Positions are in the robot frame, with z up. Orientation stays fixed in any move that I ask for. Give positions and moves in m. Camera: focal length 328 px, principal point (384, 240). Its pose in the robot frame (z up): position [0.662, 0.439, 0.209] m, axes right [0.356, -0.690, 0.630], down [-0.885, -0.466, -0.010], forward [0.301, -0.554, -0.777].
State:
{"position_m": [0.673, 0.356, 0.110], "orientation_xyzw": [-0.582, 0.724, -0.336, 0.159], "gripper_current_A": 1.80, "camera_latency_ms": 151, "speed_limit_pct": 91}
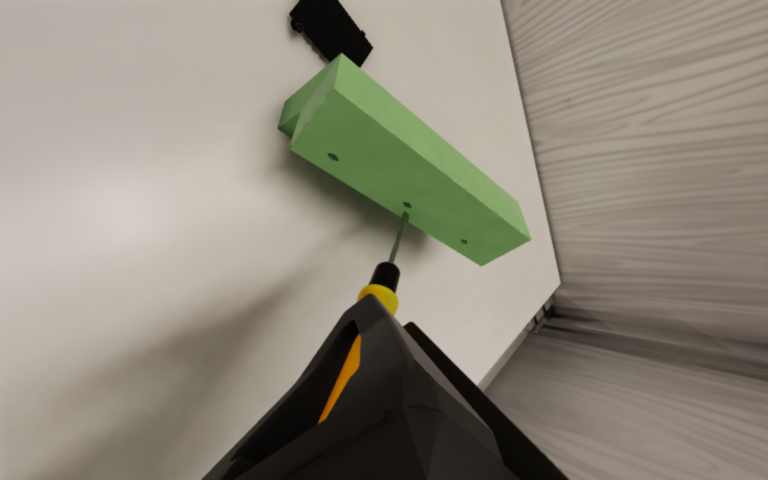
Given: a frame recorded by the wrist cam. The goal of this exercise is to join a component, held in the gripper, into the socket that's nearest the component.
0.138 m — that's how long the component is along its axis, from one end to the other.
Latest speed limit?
91%
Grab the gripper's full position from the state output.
[0.673, 0.356, 0.110]
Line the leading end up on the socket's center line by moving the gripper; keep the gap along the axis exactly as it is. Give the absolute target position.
[0.673, 0.356, 0.110]
